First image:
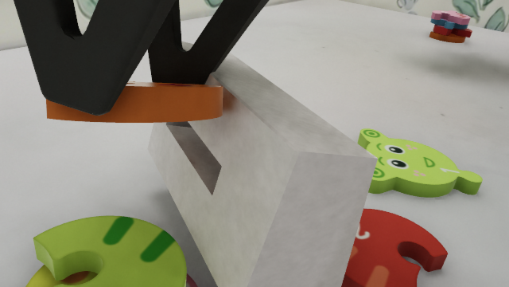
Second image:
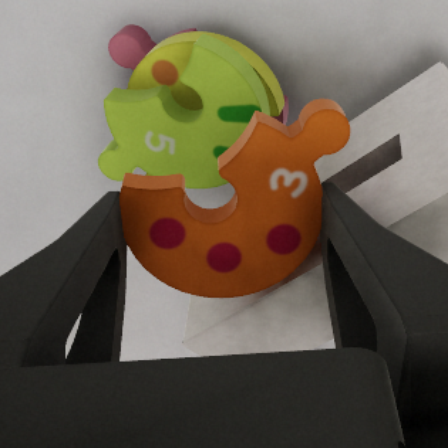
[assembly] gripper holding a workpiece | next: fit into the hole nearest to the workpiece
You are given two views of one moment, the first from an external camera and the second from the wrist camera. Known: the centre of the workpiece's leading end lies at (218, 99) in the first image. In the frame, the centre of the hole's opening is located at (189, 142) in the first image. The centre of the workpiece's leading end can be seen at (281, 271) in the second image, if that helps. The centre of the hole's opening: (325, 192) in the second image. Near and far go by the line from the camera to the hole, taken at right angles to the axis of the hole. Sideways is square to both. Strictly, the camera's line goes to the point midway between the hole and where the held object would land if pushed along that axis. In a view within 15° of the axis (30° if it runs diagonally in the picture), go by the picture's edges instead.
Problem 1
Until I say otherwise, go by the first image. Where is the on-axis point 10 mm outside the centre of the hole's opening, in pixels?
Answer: (161, 139)
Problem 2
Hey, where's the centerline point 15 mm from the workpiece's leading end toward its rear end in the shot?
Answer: (167, 98)
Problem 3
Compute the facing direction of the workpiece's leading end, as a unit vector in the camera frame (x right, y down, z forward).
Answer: [0.92, -0.03, 0.39]
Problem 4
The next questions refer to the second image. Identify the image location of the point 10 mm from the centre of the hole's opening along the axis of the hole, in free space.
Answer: (301, 171)
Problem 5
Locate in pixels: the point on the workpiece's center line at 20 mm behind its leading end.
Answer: (234, 218)
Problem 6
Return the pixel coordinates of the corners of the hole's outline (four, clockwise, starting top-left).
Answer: (260, 221), (399, 133), (402, 158), (257, 246)
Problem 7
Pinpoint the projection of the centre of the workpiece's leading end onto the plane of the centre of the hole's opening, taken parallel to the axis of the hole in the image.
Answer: (285, 273)
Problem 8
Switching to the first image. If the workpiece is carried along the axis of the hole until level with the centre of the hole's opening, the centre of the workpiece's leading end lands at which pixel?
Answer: (222, 99)
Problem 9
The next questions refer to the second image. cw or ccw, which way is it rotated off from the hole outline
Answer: ccw
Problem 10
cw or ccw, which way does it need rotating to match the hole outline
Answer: cw
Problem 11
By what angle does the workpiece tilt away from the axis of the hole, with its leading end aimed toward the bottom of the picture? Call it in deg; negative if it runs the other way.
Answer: +10.4
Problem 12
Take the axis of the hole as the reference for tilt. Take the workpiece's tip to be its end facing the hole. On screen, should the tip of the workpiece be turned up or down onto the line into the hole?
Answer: up
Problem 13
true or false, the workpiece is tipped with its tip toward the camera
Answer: true
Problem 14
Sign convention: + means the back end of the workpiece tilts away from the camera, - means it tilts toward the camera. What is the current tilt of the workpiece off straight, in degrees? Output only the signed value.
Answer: +5.0
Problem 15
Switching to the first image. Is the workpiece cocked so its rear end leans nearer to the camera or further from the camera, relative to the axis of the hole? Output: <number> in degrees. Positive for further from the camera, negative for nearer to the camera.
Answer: +9.0
